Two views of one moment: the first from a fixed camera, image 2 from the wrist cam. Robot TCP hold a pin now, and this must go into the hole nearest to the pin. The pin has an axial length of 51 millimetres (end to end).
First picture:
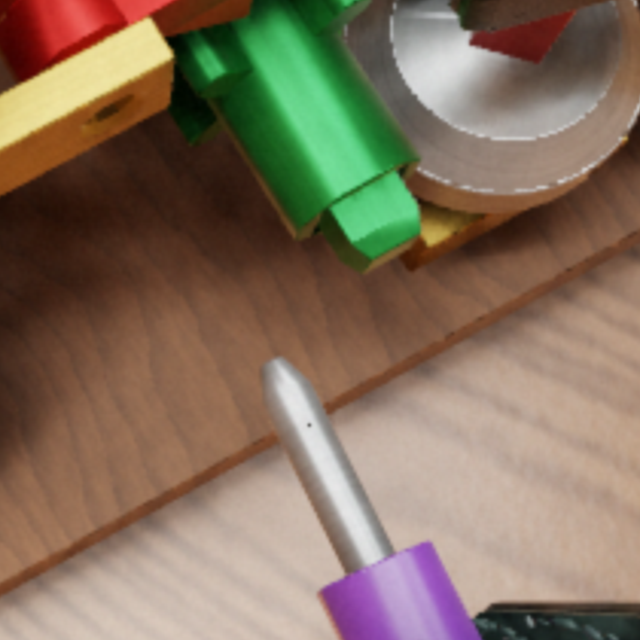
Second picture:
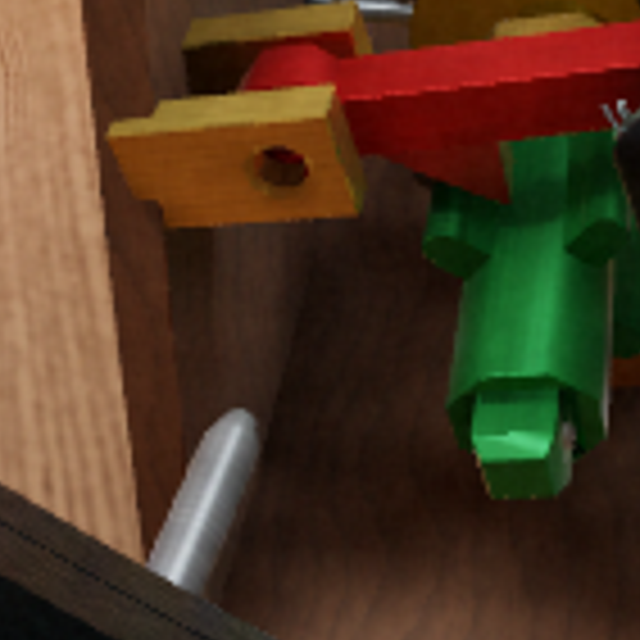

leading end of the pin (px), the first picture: (270,361)
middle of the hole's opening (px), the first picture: (113,114)
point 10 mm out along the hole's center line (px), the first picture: (156,185)
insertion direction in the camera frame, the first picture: [-0.48, -0.84, 0.25]
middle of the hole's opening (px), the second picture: (279,172)
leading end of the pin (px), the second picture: (242,417)
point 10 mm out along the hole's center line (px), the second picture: (262,232)
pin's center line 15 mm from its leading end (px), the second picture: (194,530)
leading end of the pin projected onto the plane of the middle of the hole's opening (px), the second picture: (301,199)
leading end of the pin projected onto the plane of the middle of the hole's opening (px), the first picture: (124,120)
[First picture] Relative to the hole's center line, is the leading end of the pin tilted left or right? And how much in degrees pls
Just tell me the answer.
5° right
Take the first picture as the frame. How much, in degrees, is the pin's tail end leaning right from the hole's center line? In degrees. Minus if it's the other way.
-5
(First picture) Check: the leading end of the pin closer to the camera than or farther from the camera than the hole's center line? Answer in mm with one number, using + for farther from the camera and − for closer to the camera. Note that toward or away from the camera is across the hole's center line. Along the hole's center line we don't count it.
+4.7
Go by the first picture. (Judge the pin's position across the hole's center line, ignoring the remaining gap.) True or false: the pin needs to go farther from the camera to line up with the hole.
False
